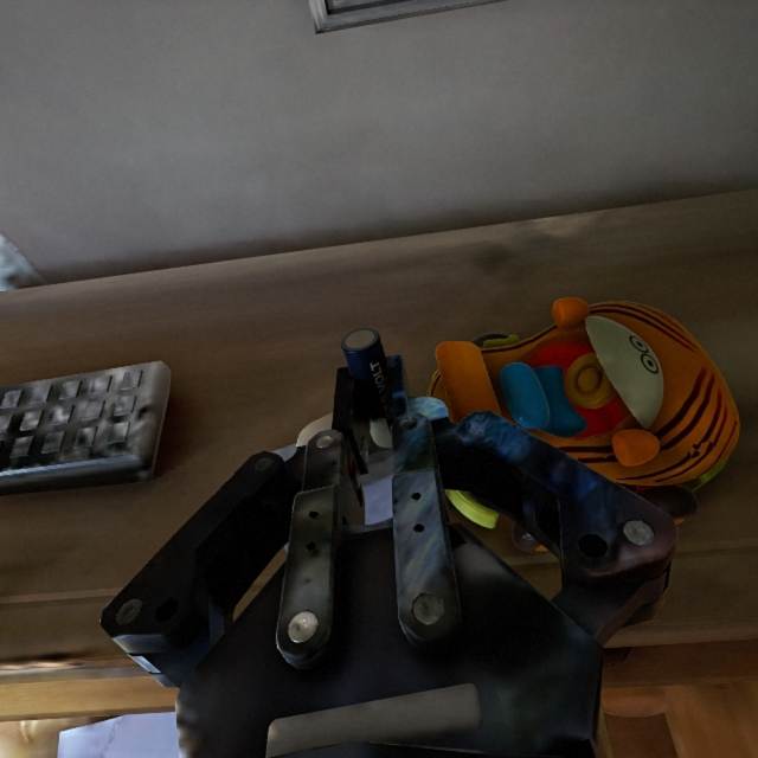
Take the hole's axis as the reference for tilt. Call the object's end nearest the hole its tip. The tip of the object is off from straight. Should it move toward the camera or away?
toward
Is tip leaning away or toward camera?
away
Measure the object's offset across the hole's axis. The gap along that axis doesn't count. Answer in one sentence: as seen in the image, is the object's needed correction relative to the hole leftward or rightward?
Its needed correction is leftward.
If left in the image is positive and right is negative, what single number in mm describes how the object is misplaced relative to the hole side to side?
-7.1 mm
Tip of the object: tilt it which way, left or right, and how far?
2° to the left
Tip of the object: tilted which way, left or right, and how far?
2° to the right
